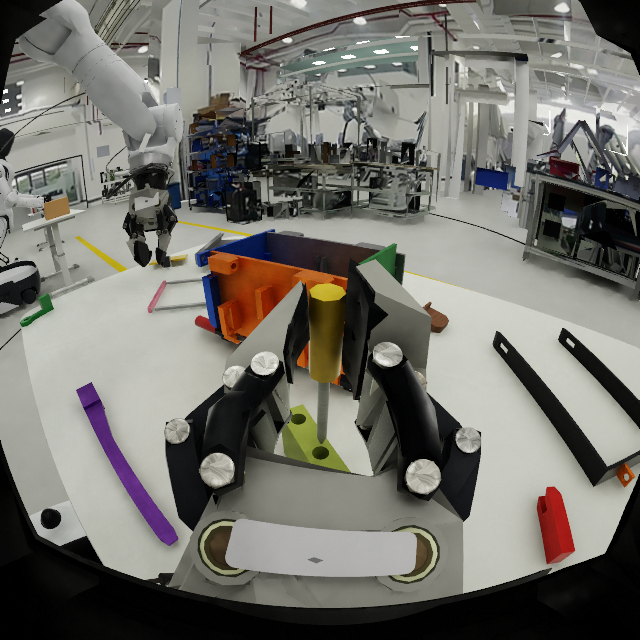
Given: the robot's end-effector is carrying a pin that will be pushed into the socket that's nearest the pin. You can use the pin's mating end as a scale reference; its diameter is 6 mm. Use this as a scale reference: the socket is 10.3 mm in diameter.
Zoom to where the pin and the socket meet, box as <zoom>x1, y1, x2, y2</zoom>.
<zoom>280, 390, 380, 490</zoom>
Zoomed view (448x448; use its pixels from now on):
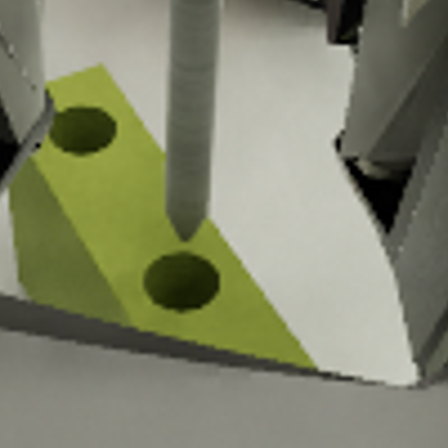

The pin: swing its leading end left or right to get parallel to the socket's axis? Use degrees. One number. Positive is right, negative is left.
1.0

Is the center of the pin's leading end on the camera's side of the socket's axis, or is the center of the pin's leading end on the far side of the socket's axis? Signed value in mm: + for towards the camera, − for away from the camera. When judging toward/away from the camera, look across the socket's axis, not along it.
-7

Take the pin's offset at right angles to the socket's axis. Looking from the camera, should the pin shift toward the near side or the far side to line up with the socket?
Near side

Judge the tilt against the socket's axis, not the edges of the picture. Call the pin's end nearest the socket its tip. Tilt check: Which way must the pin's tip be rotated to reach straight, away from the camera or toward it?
The tip must be rotated 5.3° toward the camera.

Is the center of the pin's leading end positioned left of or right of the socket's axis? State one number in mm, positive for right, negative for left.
0
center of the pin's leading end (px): (185, 236)
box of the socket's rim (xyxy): [143, 252, 219, 311]
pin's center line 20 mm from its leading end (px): (189, 149)
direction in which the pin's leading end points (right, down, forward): [-0.02, 0.83, 0.56]
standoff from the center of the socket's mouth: 2 mm
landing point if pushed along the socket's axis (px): (185, 243)
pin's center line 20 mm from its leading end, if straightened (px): (186, 138)
